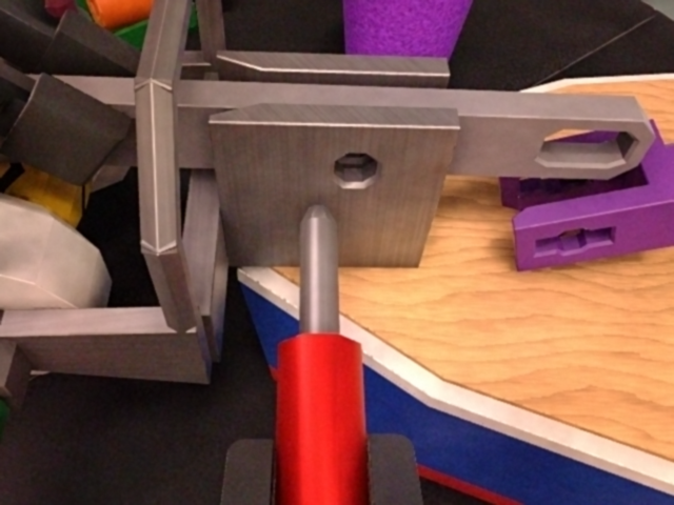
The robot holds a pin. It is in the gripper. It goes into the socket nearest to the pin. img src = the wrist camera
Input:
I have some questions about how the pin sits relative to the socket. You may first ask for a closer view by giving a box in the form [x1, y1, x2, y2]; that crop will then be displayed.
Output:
[220, 130, 440, 350]
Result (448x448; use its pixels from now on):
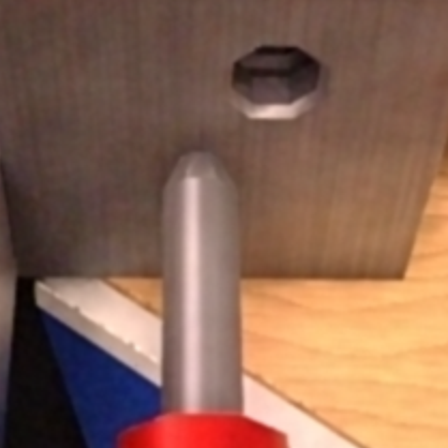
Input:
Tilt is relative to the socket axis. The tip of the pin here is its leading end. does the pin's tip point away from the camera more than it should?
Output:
no
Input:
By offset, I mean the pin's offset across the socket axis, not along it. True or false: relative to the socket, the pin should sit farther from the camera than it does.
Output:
False
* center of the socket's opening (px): (276, 82)
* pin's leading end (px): (199, 160)
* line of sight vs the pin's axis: 56°
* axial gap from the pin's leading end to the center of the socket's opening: 3.0 mm
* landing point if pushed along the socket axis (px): (199, 139)
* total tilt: 4°
